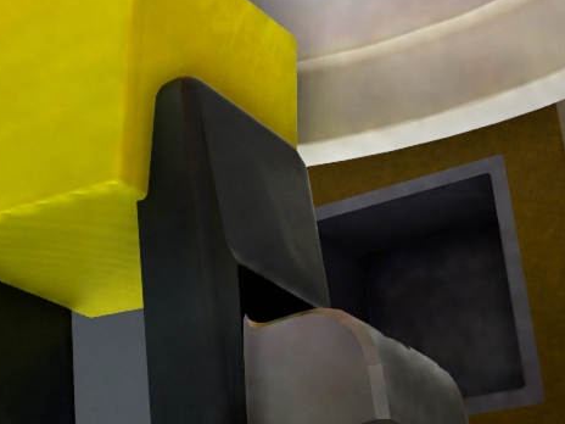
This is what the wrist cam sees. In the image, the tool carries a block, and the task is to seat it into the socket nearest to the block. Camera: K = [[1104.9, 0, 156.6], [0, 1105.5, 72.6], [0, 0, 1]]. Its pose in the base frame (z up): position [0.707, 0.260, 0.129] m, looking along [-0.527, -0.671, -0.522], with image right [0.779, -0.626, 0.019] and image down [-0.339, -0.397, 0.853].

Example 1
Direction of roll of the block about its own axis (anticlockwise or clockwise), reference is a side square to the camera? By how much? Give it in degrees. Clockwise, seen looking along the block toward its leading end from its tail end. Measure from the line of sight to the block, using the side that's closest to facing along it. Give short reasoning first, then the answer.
Across its leading end, its midline runs from (188, 301) to (198, 70)
Square to the camera, that would run from (131, 289) to (254, 71)
So it's rolled about 35° anticlockwise
=> Anticlockwise, 35°
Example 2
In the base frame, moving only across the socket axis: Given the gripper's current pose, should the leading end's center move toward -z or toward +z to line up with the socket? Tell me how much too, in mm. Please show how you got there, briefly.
Move toward the bottom of the picture ≈ 0.2 mm, along [-0.63, 0.00, 0.77]
Move further from the camera ≈ -2.2 mm, along [-0.77, 0.00, -0.63]
z: 0.2 × 0.77 + -2.2 × -0.63 = 1.5 mm
=> +z, 1.5 mm
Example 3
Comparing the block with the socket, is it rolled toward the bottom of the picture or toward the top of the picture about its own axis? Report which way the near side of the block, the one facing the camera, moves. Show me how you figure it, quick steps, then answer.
Across its leading end, its midline runs from (188, 301) to (198, 70)
Matched to the socket, that would run from (194, 299) to (192, 72)
So it's rolled about 3° toward the bottom of the picture
=> Down
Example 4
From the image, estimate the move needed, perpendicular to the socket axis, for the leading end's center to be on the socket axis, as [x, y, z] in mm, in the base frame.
[1.6, 0.0, 1.5]
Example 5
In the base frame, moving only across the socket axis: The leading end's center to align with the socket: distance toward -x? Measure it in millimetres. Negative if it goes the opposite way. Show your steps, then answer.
Move toward the bottom of the picture ≈ 0.2 mm, along [-0.63, 0.00, 0.77]
Move further from the camera ≈ -2.2 mm, along [-0.77, 0.00, -0.63]
x: 0.2 × -0.63 + -2.2 × -0.77 = 1.6 mm
=> -1.6
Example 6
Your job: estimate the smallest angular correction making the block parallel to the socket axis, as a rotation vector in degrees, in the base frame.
[1, 0, 0]
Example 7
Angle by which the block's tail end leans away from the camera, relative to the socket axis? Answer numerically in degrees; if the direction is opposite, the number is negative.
0
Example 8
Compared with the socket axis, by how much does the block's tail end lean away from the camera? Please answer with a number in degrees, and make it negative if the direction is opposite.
0
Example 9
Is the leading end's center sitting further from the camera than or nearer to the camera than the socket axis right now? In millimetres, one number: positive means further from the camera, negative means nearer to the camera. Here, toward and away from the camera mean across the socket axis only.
2.2
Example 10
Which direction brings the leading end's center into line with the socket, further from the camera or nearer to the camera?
Nearer
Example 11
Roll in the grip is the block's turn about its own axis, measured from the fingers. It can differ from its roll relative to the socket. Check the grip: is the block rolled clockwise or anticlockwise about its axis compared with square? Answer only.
Clockwise
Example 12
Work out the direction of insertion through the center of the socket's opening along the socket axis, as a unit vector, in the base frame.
[0.00, -1.00, 0.00]
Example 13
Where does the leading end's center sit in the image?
(193, 179)
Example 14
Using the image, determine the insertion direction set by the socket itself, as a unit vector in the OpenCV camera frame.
[0.63, 0.40, 0.67]
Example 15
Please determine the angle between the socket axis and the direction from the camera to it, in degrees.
31°
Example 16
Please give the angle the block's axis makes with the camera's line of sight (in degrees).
44°
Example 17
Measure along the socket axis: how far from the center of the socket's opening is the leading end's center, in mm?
50.2 mm
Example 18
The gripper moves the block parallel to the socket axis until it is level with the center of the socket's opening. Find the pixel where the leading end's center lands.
(394, 290)
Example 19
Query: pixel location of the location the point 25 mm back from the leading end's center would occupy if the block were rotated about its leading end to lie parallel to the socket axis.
(49, 100)
